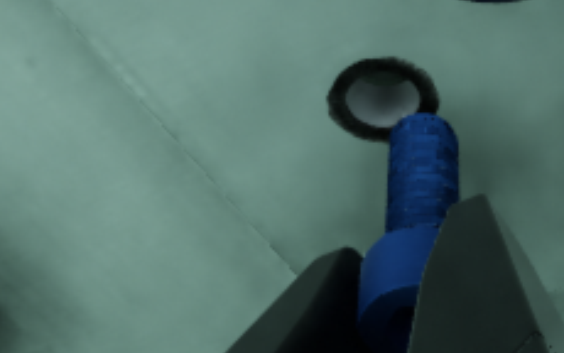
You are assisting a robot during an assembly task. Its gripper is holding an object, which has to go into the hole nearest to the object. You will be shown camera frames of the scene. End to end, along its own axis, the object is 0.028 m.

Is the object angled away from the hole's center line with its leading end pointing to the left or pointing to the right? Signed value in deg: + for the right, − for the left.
1
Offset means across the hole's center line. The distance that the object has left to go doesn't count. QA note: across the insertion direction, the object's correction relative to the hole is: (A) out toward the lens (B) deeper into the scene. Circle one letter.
A
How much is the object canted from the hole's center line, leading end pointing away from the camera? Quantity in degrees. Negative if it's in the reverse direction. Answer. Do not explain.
0
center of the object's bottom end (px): [423, 139]
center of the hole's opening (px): [383, 101]
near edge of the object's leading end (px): [424, 112]
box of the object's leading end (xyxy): [389, 112, 458, 165]
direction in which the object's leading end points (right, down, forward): [-0.04, -0.55, 0.83]
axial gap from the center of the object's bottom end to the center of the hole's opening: 4.6 mm
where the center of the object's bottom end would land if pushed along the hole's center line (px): [423, 114]
